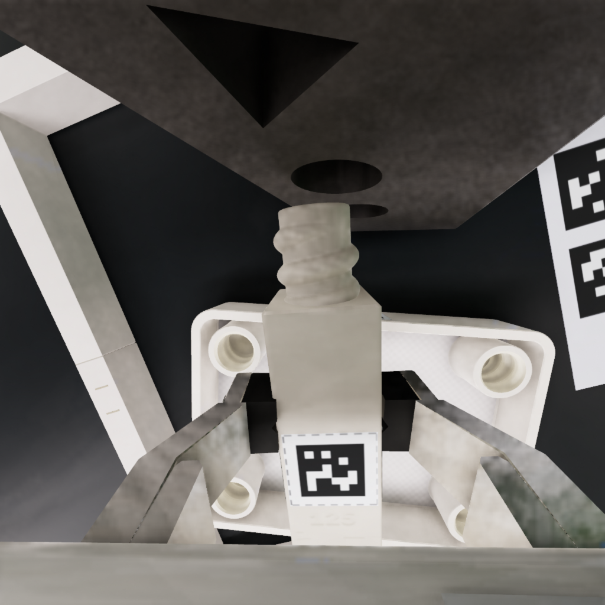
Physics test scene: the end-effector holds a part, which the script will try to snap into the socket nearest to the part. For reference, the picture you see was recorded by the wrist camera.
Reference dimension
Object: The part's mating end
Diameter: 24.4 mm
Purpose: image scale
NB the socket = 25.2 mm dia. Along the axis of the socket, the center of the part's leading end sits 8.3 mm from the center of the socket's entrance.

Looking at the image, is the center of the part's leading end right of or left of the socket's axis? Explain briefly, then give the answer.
Leading end at (313, 208), socket at (335, 179)
Gap along the axis ≈ 8.3 mm
Pushed straight in, it lands at (314, 177)
Its miss has a component of 20.9 px left
Scale that way ≈ 3.6 px/mm
Offset = 20.9 / 3.6 = 5.8 mm
Final answer: left
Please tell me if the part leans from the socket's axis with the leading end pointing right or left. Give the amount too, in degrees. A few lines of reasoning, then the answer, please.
Leading end at (313, 208)
50 mm back along its center line: (324, 368)
If it were straight, that would be at (306, 376)
The difference has a component of 17.1 px right
At about 3.12 px/mm, that's 17.1 / 3.12 = 5.5 mm
Its rear end leans asin(5.5 / 50) = 6° that way, so its leading end points left
Final answer: 6° left
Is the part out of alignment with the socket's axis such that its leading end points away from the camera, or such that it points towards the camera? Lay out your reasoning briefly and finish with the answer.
Leading end at (313, 208)
50 mm back along its center line: (324, 368)
If it were straight, that would be at (306, 376)
The difference has a component of 7.8 px away from the camera
At about 1.34 px/mm, that's 7.8 / 1.34 = 5.8 mm
Its rear end leans asin(5.8 / 50) = 7° that way, so its leading end points towards the camera
Final answer: towards
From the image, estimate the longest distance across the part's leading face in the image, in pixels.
72
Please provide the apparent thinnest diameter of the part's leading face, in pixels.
9
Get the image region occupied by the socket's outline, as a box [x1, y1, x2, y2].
[291, 159, 382, 193]
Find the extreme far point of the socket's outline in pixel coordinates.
(333, 193)
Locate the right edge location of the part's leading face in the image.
(349, 204)
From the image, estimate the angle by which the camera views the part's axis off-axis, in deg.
83
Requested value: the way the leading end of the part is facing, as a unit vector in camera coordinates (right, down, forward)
[-0.08, -0.97, -0.25]
